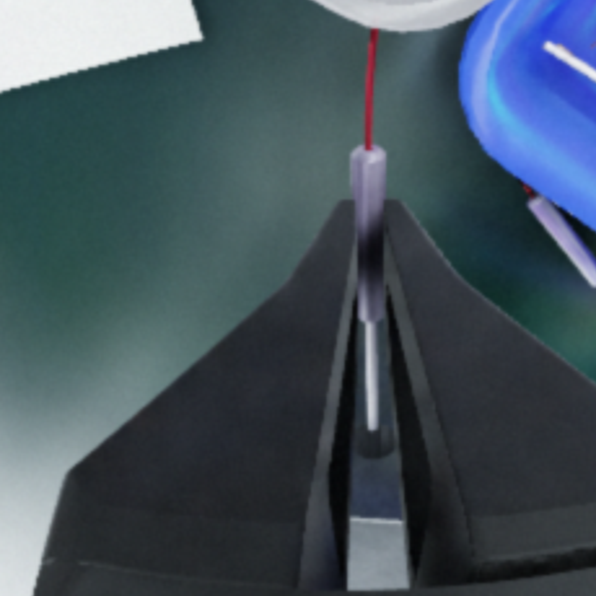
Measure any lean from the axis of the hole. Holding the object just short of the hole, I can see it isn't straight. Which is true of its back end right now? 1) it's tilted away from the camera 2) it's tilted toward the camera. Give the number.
2
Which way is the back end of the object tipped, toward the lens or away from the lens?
Toward the lens
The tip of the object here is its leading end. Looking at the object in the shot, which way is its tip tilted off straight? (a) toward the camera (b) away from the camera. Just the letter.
b
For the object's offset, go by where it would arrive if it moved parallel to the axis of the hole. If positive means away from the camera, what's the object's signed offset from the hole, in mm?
-2 mm
